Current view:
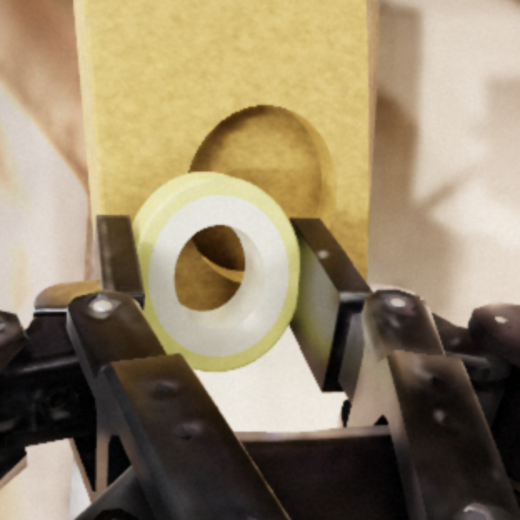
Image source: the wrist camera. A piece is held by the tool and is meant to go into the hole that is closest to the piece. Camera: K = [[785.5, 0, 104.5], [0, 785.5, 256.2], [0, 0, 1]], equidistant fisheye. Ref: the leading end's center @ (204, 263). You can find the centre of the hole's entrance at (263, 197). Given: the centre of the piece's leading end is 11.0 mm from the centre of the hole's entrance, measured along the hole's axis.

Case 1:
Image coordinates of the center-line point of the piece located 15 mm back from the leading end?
(217, 278)
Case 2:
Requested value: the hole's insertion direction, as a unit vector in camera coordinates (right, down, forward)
[-0.13, -0.31, 0.94]
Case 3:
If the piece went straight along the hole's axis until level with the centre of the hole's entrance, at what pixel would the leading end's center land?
(192, 248)
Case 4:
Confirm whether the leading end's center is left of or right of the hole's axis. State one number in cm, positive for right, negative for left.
-1.7
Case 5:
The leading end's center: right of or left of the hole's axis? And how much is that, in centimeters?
left, 1.7 cm
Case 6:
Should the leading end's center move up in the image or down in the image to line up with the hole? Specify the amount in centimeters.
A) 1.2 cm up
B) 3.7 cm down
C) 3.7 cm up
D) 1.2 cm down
A
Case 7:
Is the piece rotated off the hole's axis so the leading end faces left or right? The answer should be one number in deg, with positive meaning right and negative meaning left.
4
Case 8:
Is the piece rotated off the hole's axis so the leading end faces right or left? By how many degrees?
right, 4 degrees
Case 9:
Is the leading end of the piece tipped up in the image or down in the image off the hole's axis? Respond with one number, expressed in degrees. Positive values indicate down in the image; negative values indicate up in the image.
8
